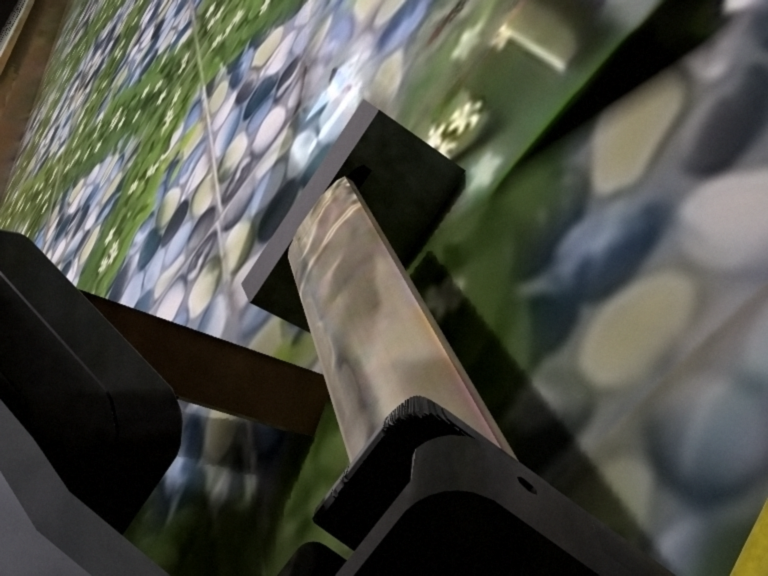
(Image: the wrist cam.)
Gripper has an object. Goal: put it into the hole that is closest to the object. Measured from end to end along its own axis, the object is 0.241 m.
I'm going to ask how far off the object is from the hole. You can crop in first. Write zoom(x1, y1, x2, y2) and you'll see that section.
zoom(190, 60, 560, 430)
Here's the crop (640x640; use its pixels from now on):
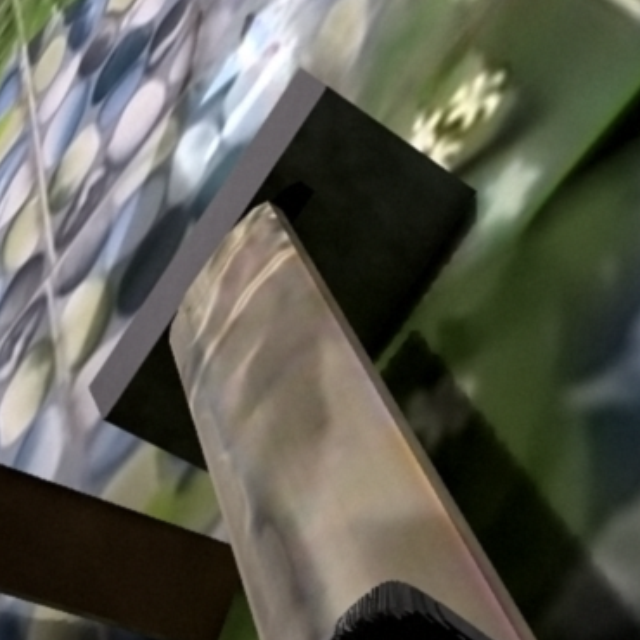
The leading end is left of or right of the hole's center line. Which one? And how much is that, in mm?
10 mm left
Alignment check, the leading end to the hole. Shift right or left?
Right
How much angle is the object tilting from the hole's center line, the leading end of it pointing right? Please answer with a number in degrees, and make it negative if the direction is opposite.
6.9
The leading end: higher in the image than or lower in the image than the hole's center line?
Lower
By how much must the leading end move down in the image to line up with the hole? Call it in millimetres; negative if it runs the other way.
-2
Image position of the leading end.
[219, 272]
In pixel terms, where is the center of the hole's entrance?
[251, 255]
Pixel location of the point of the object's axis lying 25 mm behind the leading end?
[233, 305]
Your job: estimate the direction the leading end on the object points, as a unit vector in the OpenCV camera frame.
[-0.21, -0.41, 0.89]
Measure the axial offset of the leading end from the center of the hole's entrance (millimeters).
4
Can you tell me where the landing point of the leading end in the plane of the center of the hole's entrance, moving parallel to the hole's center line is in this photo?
[215, 267]
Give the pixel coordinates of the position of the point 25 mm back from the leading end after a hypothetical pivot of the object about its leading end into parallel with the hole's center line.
[244, 305]
